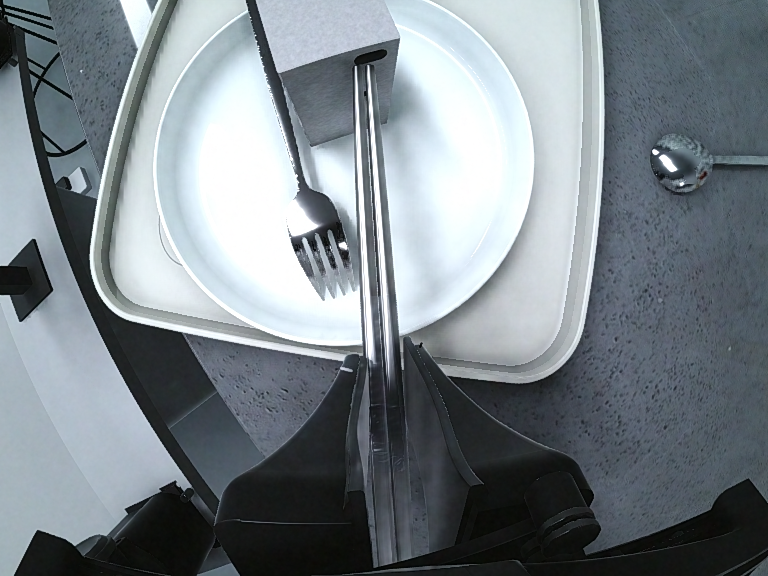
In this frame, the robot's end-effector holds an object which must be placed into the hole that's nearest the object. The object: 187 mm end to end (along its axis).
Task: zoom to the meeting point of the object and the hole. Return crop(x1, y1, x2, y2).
crop(300, 30, 420, 150)
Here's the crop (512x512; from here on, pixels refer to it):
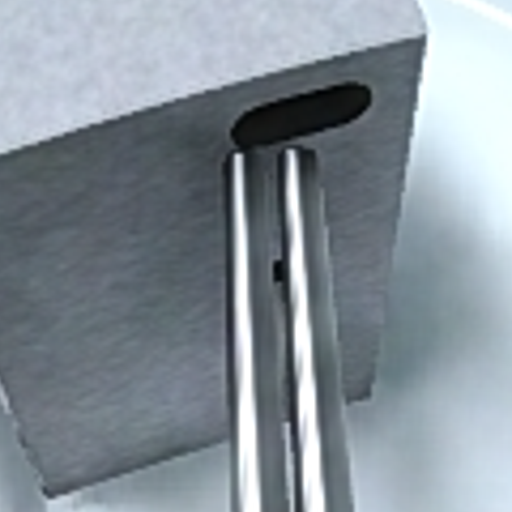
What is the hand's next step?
Swing the object's rear end 15° right and 2° away from the camera, pivoting on its leading end. Move the object 3 mm right and 1 mm toward the camera. Then slide it straight in.
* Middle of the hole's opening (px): (301, 115)
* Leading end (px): (270, 153)
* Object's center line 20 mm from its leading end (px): (284, 388)
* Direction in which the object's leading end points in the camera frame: [-0.06, -1.00, -0.06]
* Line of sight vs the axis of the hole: 61°
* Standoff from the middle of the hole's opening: 2 mm
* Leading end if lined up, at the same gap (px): (308, 132)
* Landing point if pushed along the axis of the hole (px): (264, 136)
